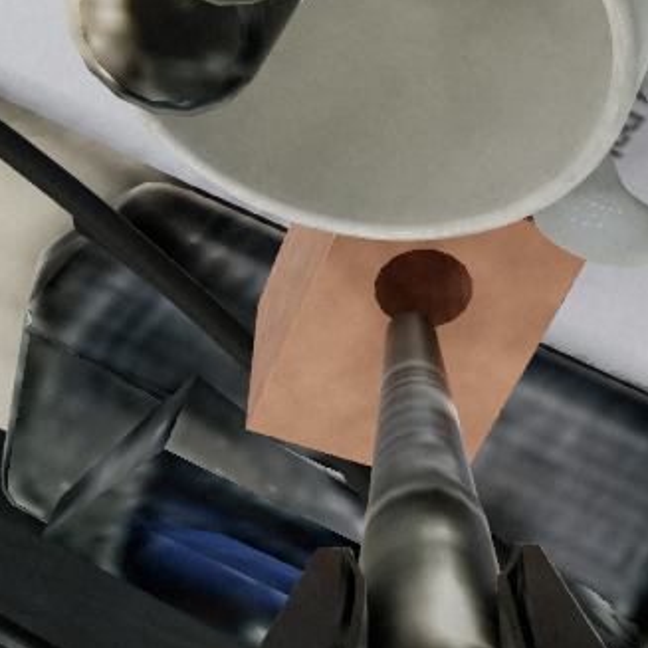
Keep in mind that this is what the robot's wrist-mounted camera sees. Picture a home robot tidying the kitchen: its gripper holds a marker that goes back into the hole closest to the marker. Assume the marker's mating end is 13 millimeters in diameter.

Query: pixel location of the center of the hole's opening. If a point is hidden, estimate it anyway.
(423, 289)
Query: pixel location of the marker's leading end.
(410, 332)
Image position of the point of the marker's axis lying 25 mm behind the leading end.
(414, 386)
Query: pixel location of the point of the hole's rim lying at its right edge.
(473, 286)
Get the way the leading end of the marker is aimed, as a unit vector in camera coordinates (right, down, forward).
[0.07, -0.21, 0.97]
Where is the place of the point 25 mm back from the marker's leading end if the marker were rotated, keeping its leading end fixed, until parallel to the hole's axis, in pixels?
(415, 421)
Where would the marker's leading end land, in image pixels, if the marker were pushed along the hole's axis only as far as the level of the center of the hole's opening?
(409, 319)
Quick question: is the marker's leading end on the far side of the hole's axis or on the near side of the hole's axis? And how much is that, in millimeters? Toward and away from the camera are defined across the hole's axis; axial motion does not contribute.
7 mm to the far side
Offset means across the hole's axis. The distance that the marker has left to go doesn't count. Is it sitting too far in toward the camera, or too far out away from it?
Too far out away from it
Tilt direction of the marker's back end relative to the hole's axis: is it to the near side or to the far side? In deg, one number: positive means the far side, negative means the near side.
-16.6
